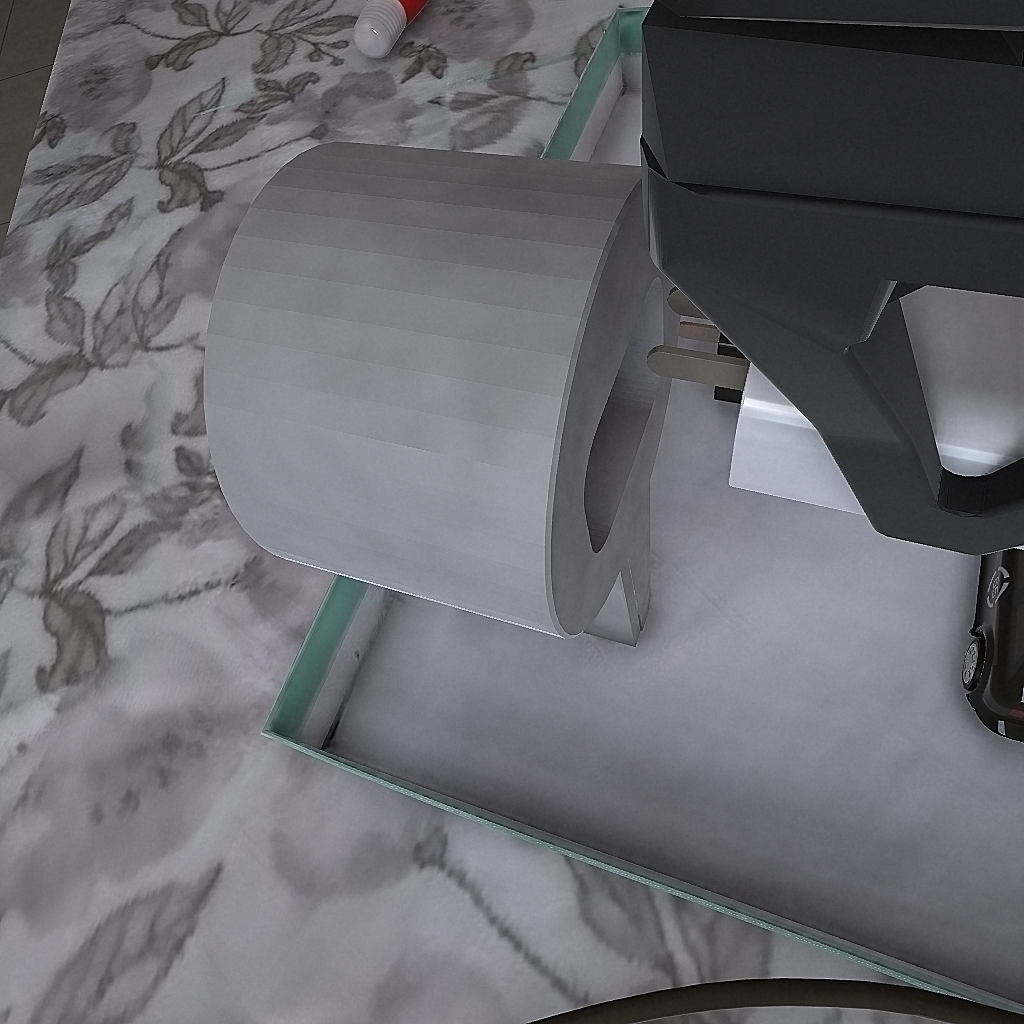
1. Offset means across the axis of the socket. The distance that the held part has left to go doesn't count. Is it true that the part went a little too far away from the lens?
No
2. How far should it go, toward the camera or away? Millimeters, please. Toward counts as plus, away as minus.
-4.3 mm
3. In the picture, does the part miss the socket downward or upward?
It misses upward in the picture.
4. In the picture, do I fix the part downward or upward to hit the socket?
Fix it downward in the picture.
